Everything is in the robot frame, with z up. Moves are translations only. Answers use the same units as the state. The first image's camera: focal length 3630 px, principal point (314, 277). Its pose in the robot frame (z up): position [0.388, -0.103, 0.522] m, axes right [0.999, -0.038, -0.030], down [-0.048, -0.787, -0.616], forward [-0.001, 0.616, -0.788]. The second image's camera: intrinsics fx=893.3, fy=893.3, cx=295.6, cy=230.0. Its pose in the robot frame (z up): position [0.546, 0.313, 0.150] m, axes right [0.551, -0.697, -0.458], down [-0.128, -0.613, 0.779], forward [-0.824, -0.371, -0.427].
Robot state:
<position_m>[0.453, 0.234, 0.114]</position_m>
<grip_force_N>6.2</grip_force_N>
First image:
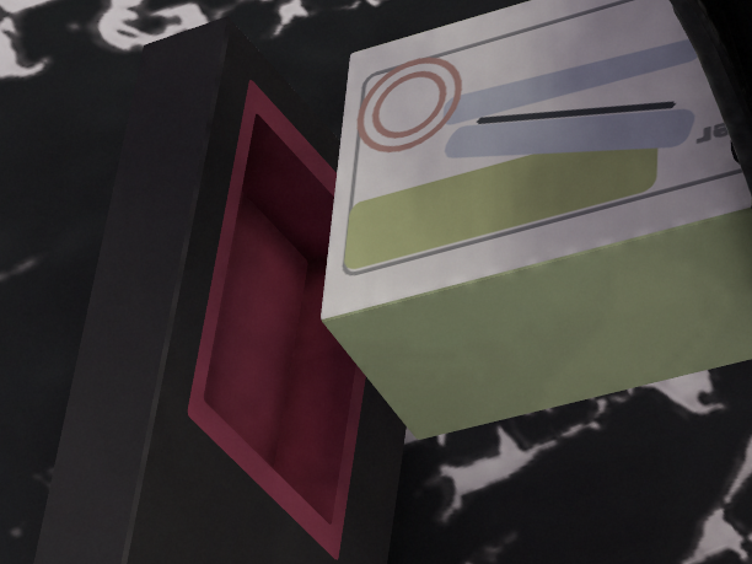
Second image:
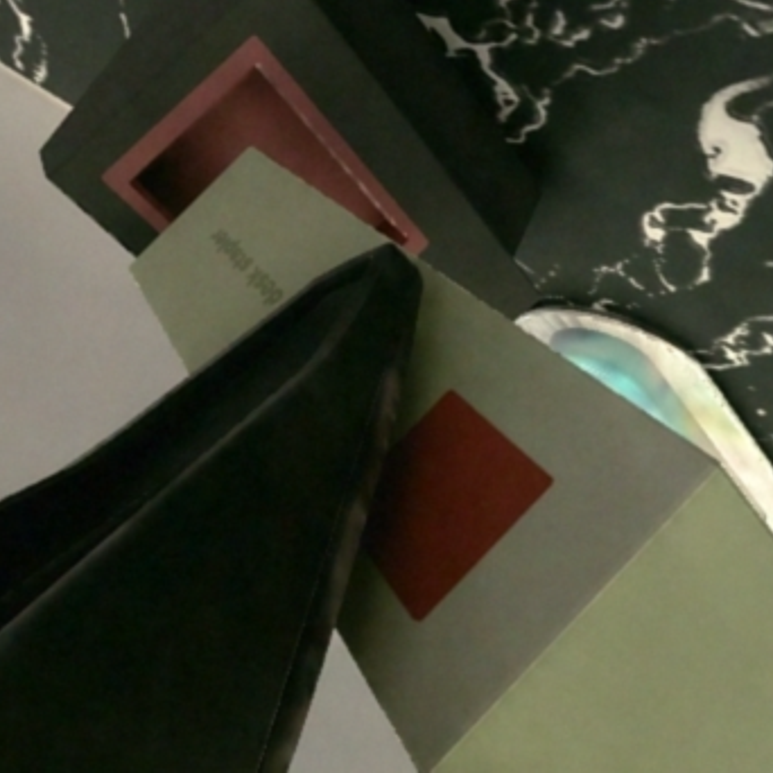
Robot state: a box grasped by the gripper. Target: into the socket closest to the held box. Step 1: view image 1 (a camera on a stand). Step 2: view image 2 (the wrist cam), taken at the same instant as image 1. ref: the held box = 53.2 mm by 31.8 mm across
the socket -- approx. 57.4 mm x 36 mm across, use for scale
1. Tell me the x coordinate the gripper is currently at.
0.453 m
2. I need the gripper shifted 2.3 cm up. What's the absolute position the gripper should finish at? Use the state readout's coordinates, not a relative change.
[0.453, 0.234, 0.137]
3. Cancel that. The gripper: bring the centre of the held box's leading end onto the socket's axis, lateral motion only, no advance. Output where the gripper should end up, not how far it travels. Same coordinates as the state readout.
[0.458, 0.234, 0.105]
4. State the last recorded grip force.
6.2 N
